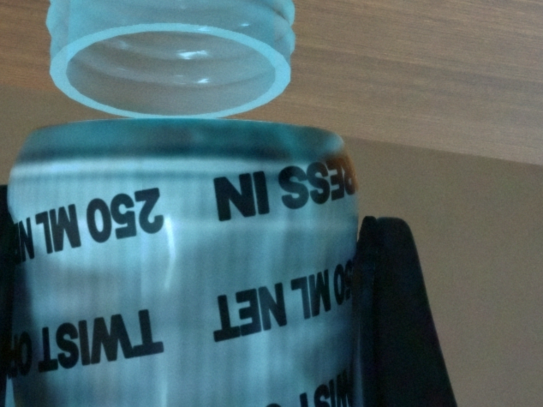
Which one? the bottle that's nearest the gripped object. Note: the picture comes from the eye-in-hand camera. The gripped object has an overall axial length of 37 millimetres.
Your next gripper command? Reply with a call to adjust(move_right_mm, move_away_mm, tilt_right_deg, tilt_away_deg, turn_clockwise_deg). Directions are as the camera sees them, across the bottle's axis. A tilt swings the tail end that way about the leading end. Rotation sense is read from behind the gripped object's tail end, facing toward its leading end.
adjust(-1.6, -0.3, 0, -15, 0)
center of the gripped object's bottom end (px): (187, 135)
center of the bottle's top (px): (172, 77)
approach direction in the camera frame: [-0.03, -0.91, 0.40]
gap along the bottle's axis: 6.0 mm
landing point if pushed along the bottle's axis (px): (188, 78)
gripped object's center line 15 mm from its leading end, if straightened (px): (186, 289)
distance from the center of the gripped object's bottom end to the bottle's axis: 1.6 mm
